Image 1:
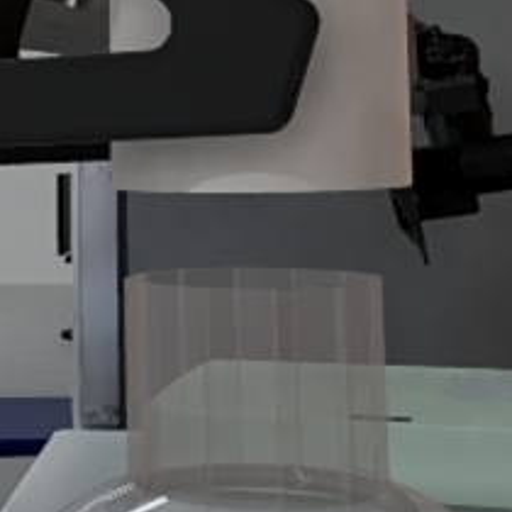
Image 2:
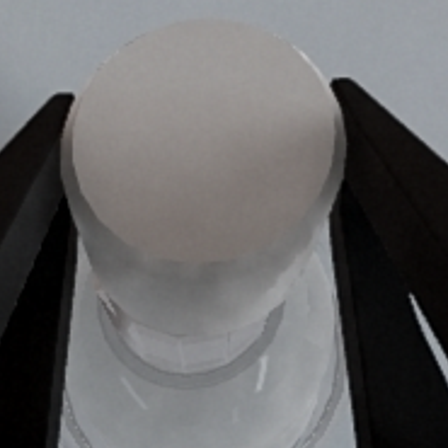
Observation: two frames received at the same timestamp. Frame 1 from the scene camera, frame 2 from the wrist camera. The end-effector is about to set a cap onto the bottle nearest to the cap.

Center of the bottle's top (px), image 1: [252, 277]
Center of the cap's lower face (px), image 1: [258, 185]
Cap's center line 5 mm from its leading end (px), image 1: [256, 145]
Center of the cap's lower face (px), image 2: [202, 217]
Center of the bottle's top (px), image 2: [186, 252]
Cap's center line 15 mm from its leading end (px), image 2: [202, 179]
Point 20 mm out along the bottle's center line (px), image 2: [181, 209]
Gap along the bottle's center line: 11.5 mm
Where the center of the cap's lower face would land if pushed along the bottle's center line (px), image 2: [203, 241]
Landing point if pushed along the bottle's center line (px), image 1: [260, 279]
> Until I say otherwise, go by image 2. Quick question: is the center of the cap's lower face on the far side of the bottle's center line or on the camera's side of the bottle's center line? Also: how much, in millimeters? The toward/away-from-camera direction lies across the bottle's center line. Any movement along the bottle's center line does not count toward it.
1.7 mm to the far side
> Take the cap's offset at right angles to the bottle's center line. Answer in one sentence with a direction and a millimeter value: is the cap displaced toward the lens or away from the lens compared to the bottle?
It is displaced 1.7 mm away from the lens.
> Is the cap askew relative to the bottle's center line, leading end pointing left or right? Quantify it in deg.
1° left
